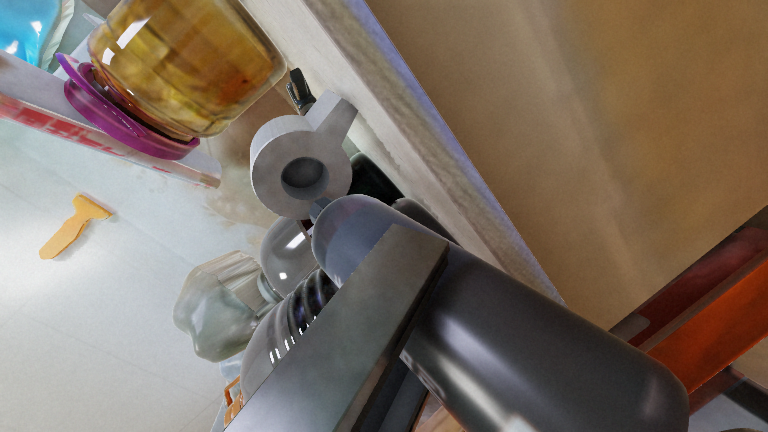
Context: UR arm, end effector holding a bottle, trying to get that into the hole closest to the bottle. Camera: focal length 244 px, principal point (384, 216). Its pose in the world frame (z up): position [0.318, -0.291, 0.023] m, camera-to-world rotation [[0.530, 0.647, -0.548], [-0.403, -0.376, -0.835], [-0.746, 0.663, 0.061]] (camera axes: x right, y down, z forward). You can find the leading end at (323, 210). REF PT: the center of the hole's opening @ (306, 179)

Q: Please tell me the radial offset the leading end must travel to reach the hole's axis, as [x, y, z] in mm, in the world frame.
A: [-3.7, 14.8, -4.7]
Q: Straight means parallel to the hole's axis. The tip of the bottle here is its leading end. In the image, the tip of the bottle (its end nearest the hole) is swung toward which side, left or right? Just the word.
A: left
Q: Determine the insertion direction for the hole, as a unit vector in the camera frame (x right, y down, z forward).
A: [-0.42, -0.54, 0.73]
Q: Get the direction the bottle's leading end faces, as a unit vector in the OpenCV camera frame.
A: [-0.65, -0.41, 0.64]
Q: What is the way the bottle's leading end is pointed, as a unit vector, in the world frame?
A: [-0.96, -0.12, 0.25]
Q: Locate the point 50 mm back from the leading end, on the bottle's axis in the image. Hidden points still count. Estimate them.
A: (368, 247)
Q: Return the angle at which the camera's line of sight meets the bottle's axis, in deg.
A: 38°
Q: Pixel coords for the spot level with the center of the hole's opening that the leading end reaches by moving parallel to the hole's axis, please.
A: (316, 197)
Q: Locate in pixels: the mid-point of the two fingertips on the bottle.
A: (433, 280)
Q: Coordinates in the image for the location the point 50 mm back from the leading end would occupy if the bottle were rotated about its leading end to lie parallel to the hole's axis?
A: (345, 261)
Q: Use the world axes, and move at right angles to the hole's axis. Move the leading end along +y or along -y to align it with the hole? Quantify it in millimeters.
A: +y, 14.8 mm
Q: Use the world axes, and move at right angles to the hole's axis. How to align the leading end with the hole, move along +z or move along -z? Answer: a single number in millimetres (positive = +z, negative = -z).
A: -4.7
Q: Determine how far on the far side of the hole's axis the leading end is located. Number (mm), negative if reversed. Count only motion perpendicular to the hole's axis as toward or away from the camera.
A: 15.9
